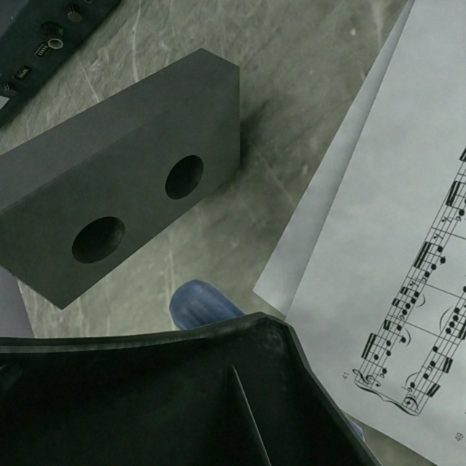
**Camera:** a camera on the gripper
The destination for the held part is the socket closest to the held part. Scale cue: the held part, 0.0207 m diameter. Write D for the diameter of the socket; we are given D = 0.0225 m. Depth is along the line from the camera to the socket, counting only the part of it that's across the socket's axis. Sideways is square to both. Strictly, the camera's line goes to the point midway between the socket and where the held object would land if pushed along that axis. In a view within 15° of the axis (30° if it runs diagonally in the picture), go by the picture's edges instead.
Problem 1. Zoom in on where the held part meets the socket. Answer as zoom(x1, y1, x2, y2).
zoom(20, 130, 270, 380)
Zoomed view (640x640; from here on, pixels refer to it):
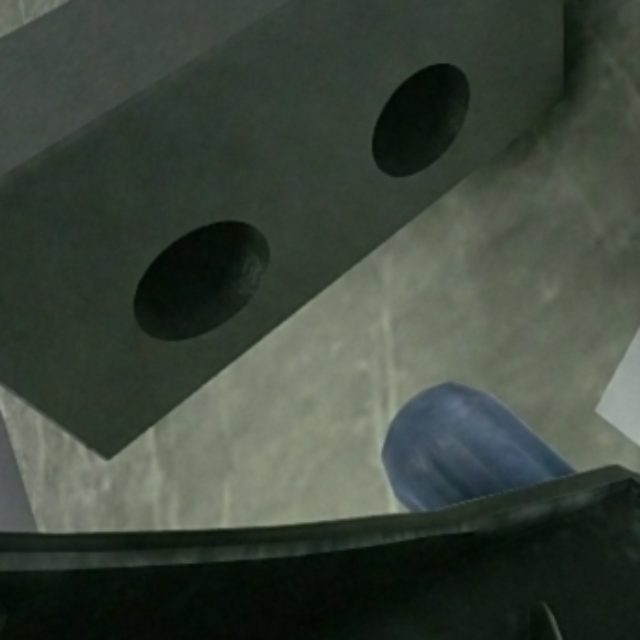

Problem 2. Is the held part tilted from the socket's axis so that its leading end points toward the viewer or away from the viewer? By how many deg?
0.6 degrees toward

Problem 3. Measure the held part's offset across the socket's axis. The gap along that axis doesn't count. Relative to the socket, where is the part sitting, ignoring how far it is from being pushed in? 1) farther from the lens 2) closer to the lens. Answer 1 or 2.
1

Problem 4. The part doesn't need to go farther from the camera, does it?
No, it doesn't.
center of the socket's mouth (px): (205, 282)
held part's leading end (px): (413, 414)
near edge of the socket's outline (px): (167, 247)
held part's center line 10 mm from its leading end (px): (457, 457)
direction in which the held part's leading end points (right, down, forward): [-0.73, -0.57, 0.38]
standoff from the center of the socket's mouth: 0.0347 m
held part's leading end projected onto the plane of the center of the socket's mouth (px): (279, 284)
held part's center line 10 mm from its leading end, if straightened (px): (457, 457)
